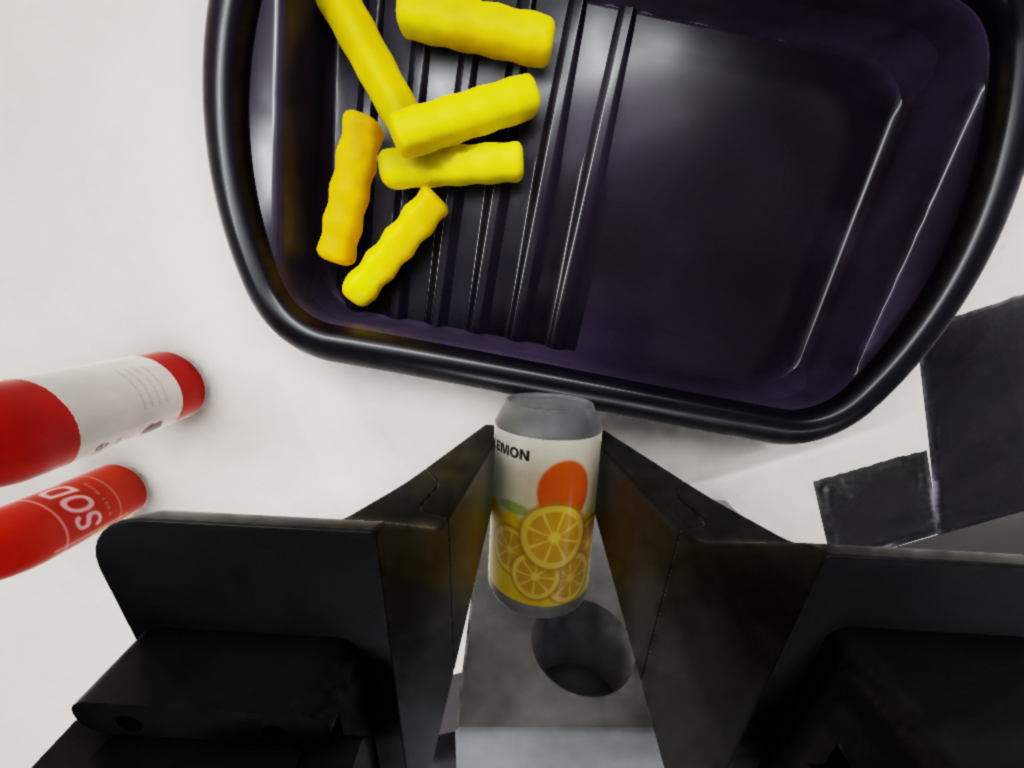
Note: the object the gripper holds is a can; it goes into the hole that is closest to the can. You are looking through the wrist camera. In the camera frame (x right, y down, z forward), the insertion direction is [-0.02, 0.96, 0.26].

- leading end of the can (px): (537, 581)
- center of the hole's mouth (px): (581, 641)
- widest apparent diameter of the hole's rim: 111 px
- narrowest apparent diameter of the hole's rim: 89 px
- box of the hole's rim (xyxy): [531, 598, 634, 696]
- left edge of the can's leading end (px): (489, 573)
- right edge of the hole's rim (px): (634, 650)
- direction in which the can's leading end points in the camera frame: [-0.05, 0.99, 0.15]
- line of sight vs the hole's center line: 41°
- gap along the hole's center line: 17.1 mm
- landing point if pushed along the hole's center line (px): (535, 628)
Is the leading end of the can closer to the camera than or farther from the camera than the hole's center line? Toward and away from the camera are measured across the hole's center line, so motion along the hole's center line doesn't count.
farther
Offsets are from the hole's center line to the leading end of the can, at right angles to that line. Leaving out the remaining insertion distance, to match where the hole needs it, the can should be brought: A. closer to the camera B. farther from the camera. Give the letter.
A
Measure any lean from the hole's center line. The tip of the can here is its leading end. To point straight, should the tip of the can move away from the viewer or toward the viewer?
away
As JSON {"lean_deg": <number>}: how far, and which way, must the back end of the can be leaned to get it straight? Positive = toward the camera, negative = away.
{"lean_deg": 7}
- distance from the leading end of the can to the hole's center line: 13.7 mm
